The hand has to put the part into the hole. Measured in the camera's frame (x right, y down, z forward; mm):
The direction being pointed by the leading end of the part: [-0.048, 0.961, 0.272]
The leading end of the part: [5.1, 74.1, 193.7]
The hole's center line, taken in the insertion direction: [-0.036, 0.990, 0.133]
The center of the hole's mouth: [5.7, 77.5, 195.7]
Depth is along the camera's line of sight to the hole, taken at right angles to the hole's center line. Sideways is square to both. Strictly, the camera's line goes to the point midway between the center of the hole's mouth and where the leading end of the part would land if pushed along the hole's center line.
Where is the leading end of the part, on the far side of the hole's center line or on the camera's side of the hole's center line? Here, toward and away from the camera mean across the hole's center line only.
Camera's side

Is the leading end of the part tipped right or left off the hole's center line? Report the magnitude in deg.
Left, 1°

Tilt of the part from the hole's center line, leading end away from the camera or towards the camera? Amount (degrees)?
Away, 8°
